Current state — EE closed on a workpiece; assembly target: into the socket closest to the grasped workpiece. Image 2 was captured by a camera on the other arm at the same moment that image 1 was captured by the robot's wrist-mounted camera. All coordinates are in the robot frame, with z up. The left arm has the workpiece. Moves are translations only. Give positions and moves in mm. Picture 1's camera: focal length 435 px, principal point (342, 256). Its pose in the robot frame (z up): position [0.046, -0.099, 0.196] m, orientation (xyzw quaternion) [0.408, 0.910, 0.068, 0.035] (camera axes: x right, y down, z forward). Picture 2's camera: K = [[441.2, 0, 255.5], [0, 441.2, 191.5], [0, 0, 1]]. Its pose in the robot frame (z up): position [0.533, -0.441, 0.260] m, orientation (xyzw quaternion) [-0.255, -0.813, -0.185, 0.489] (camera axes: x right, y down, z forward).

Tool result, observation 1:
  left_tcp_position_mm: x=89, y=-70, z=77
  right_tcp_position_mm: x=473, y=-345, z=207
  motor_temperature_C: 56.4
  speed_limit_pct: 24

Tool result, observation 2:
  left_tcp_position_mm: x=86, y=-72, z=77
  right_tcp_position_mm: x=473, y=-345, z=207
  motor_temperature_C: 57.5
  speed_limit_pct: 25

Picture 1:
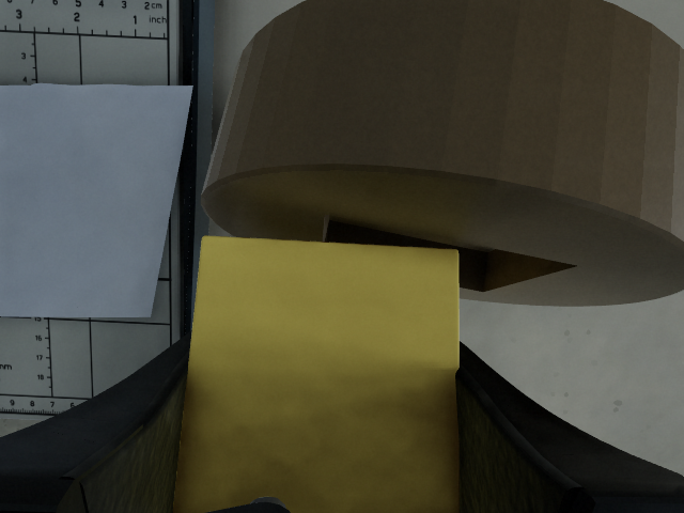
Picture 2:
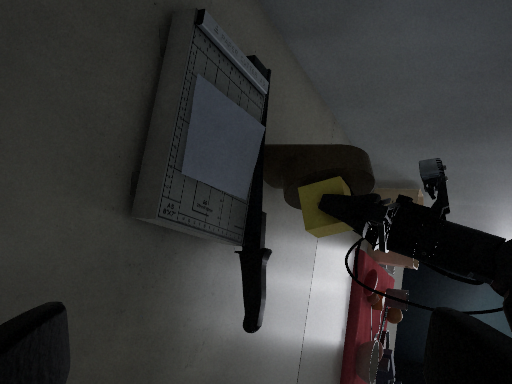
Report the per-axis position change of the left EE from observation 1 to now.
x=-3, y=-2, z=0
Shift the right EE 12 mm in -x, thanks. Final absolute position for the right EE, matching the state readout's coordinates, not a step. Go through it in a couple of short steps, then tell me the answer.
Now at x=473, y=-345, z=207
Move by x=-12, y=0, z=0
x: 473 - 12 = 461
y: -345 + 0 = -345
z: 207 + 0 = 207
So: x=461, y=-345, z=207
